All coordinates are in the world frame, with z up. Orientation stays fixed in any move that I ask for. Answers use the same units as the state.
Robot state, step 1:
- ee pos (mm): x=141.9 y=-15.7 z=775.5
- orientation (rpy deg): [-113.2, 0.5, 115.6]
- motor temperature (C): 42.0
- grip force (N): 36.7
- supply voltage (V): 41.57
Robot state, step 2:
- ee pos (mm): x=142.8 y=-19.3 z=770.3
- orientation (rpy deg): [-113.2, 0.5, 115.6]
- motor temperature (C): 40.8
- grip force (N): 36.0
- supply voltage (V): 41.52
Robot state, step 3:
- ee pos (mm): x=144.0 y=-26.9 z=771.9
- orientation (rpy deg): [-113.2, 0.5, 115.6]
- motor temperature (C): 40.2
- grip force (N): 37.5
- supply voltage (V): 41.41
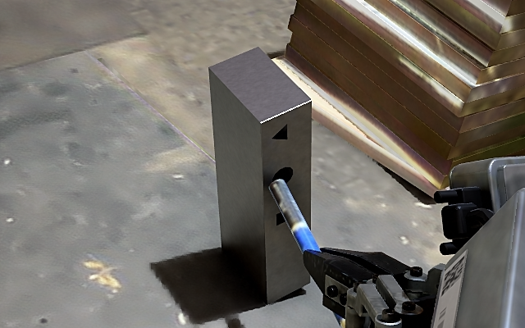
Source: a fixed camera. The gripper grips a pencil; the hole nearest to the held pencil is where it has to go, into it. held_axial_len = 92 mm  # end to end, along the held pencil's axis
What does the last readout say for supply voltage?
41.41 V

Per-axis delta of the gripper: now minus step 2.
x=1.2 y=-7.6 z=1.6

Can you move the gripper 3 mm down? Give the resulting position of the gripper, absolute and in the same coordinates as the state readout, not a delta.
x=144.0 y=-26.9 z=768.9
